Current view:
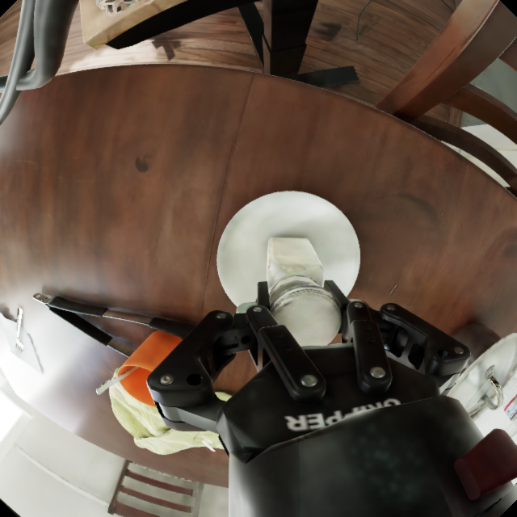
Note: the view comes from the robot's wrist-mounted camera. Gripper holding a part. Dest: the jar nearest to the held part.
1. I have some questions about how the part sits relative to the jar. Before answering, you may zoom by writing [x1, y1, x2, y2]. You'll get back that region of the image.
[250, 250, 370, 370]
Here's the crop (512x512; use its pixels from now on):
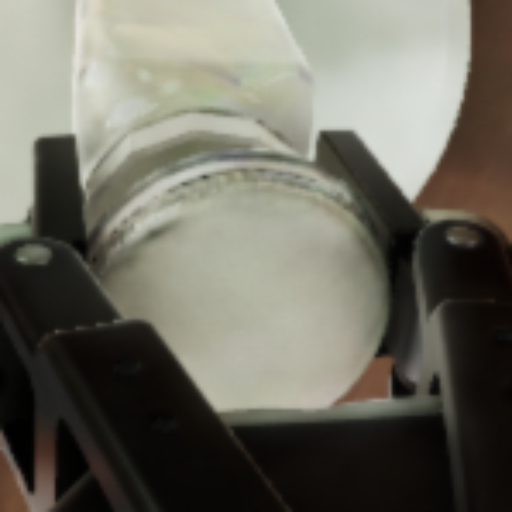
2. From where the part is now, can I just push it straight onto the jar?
Not yet. Tilt the part's tail end 3 deg to the left, pivoting on its leading end. Move the part 2.7 mm to the left and 2.1 mm away from the viewer. Then push it straight on.
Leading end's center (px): (229, 287)
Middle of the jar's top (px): (201, 240)
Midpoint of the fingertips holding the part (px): (191, 178)
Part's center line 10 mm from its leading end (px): (241, 327)
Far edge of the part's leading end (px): (249, 404)
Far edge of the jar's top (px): (219, 335)
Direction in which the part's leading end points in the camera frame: [0.00, -0.32, 0.95]
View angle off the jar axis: 32 deg
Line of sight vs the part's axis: 34 deg
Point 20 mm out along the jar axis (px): (214, 313)
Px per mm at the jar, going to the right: 6.4
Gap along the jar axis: 17.4 mm
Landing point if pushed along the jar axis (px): (216, 225)
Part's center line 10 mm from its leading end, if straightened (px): (237, 329)
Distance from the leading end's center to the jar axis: 3.4 mm
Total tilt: 3 deg
